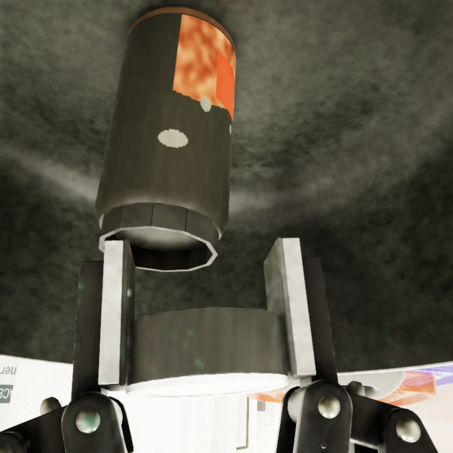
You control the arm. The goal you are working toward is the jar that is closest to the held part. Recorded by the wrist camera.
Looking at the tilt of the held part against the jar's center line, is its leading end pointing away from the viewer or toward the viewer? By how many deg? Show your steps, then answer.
If it were straight, the held part would be seen about 77° from end-on
It's seen about 78° from end-on
Its back end leans 78 - 77 = 1° away from the viewer, so its leading end points toward the viewer
Final answer: Toward, 1°

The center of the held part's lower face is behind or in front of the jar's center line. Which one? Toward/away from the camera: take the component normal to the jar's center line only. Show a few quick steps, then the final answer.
Leading end at (205, 325), jar at (158, 251)
Gap along the axis ≈ 22.7 mm
Pushed straight on, it lands at (210, 247)
Its miss has a component of 8.9 px toward the viewer
Scale that way ≈ 1.29 px/mm
Offset = 8.9 / 1.29 = 6.9 mm
Final answer: In front

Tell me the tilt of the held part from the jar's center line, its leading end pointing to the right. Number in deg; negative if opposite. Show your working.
Leading end at (205, 325)
10 mm back along its center line: (206, 363)
If it were straight, that would be at (202, 363)
The difference has a component of 4.3 px to the right
At about 3.85 px/mm, that's 4.3 / 3.85 = 1.1 mm
Its back end leans asin(1.1 / 10) = 6° that way, so its leading end points to the left
Final answer: -6
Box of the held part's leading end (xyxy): [126, 305, 281, 339]
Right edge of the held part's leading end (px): (280, 321)
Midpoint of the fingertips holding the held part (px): (201, 242)
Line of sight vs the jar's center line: 68°
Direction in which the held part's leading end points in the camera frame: [-0.07, -0.92, 0.40]
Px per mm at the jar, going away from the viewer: 1.2
